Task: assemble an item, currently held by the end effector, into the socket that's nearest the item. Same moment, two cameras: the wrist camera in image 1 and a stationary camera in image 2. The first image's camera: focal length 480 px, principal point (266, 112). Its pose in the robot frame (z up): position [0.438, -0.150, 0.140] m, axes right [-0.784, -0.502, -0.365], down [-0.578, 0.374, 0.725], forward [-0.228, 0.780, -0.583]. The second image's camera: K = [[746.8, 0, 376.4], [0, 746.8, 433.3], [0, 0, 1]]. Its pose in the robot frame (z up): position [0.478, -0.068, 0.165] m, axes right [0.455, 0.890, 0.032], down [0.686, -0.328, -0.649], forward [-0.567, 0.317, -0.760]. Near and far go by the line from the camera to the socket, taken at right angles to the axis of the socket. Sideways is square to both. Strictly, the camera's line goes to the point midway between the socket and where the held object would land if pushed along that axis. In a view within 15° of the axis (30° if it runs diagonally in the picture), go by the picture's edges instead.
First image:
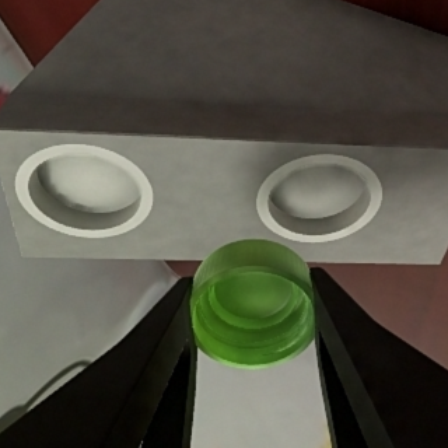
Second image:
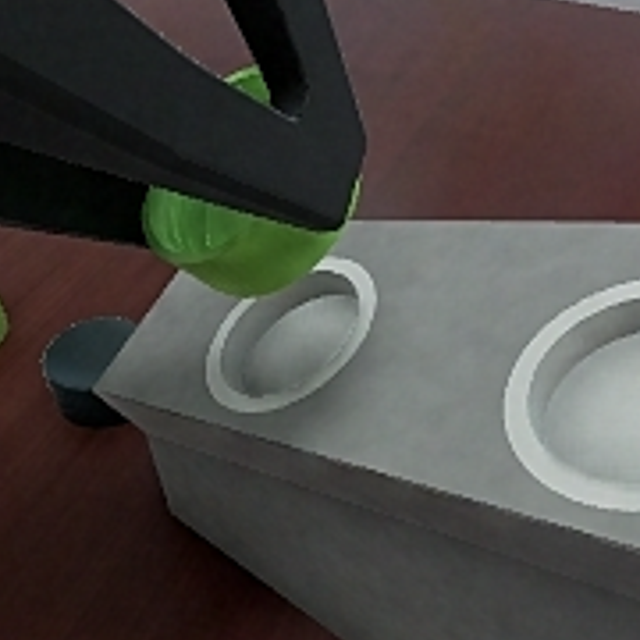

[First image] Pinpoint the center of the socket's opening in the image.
(319, 201)
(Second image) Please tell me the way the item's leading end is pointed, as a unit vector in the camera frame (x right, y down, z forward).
[0.54, 0.30, 0.78]
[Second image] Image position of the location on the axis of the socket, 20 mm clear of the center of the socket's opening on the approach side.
(223, 258)
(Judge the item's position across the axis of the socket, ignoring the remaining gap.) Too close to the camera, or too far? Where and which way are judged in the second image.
Too close.
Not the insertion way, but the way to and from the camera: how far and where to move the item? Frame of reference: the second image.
18.2 mm farther from the camera
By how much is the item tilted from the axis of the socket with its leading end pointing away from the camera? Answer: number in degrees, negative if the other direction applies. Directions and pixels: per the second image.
+9.2
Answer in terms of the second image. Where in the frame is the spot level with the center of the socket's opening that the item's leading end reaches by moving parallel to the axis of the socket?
(373, 336)
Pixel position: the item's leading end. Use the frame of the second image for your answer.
(279, 211)
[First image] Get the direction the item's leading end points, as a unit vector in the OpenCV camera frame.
[-0.04, -0.33, 0.94]
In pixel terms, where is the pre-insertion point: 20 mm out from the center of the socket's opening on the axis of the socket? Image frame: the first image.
(330, 252)
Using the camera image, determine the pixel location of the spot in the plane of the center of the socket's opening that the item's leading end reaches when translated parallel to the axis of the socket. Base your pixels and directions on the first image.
(250, 202)
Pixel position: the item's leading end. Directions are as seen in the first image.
(253, 284)
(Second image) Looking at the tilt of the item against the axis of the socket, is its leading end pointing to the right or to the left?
Right
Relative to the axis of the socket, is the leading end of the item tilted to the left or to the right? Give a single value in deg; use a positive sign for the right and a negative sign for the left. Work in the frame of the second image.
+11.7
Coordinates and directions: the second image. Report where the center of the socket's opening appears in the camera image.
(286, 330)
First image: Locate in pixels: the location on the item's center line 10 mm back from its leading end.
(254, 312)
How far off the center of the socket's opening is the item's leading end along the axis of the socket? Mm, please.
29.5 mm
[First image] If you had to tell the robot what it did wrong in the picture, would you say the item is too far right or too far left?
I'd say it's too far left.
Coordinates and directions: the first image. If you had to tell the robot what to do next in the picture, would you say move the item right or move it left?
I'd say move it right.
